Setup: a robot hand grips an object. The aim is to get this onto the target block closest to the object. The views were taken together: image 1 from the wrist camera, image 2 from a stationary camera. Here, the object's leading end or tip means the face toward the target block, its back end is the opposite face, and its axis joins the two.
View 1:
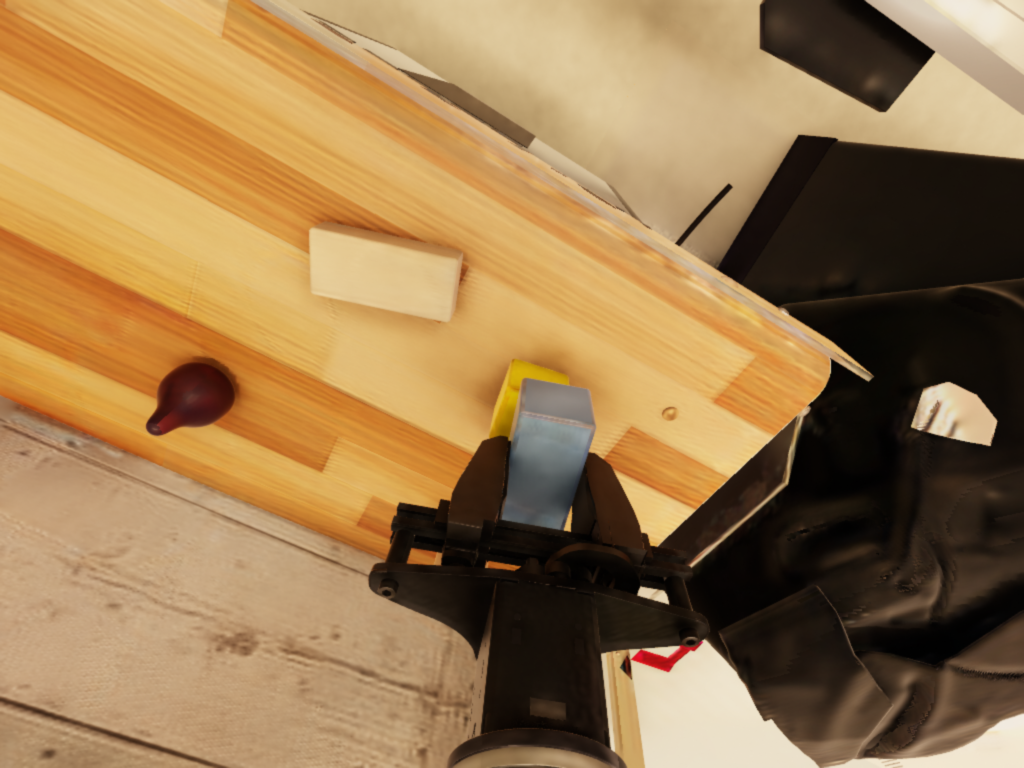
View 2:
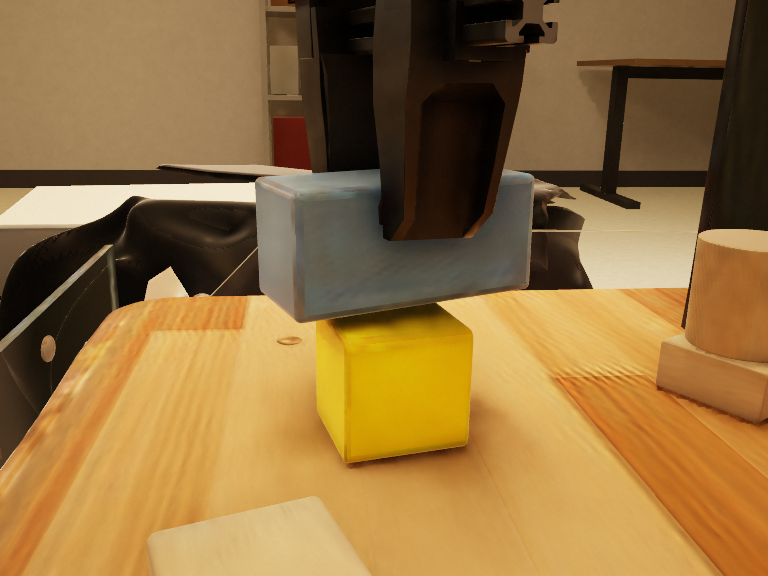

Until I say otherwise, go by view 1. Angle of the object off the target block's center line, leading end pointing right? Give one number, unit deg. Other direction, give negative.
-1
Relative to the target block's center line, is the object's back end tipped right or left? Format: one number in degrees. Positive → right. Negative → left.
1
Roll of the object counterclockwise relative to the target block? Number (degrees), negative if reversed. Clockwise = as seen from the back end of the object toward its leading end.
8
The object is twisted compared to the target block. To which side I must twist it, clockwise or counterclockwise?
Clockwise
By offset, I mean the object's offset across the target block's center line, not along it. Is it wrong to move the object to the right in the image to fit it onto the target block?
Yes
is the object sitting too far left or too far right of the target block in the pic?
too far right
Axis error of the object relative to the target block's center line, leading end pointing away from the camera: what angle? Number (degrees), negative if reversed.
1
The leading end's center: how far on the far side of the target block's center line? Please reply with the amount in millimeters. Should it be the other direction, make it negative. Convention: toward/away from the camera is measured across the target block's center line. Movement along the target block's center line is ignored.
6
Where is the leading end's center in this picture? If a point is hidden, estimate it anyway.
(542,440)
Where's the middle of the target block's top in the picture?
(528,424)
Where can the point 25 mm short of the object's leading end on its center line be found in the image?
(541,476)
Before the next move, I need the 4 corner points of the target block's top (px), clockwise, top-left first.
(507,386), (571,407), (547,458), (487,440)
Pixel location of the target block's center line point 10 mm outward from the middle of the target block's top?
(527,437)
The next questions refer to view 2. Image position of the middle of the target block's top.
(391,315)
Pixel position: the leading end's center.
(394,291)
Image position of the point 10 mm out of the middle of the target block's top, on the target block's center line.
(391,274)
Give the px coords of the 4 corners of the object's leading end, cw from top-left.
(258,292), (468,263), (531,289), (297,326)
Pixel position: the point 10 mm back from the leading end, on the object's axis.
(394,251)
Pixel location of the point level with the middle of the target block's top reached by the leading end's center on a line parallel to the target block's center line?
(394,305)
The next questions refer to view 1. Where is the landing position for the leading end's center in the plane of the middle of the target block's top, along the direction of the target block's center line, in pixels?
(542,435)
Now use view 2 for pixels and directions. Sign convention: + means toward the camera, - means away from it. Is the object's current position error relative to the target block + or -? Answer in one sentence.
The error is -.
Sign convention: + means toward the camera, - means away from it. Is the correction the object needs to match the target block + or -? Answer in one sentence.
The correction is +.
